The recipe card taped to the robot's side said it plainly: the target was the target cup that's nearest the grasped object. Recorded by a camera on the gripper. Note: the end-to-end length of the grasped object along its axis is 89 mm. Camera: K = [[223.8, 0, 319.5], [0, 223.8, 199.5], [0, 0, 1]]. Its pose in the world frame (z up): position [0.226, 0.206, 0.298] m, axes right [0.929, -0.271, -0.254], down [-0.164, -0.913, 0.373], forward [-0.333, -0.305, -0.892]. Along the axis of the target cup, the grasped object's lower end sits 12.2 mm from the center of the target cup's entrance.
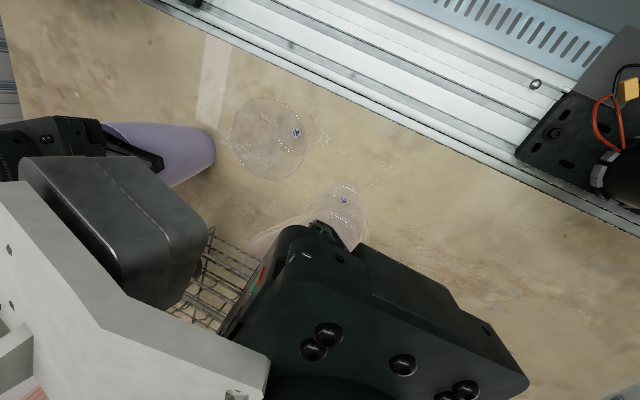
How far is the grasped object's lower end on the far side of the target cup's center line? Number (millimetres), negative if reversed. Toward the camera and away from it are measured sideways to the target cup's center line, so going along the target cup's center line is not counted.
-4.4
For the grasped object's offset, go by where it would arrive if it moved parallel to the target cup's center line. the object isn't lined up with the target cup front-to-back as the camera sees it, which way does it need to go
back, away from the camera
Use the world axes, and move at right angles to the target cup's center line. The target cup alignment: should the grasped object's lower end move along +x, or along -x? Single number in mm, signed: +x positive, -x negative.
-5.5
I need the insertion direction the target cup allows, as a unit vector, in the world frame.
[0.00, 0.00, -1.00]
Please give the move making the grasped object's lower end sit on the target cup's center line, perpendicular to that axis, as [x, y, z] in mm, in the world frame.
[-5.5, -1.6, 0.0]
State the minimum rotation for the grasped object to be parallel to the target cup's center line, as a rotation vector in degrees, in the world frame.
[8, 6, 0]
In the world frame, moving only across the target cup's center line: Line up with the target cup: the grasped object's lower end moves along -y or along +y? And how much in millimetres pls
1.6 mm -y
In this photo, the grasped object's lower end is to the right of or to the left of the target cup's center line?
Right
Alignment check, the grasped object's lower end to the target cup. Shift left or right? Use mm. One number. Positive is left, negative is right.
+3.7
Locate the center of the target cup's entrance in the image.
(331, 230)
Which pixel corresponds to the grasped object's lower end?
(333, 233)
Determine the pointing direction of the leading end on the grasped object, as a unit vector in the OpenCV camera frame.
[0.38, -0.26, 0.89]
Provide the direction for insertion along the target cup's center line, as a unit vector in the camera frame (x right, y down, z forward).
[0.25, -0.37, 0.89]
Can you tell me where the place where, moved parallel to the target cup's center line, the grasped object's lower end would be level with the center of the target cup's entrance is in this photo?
(335, 228)
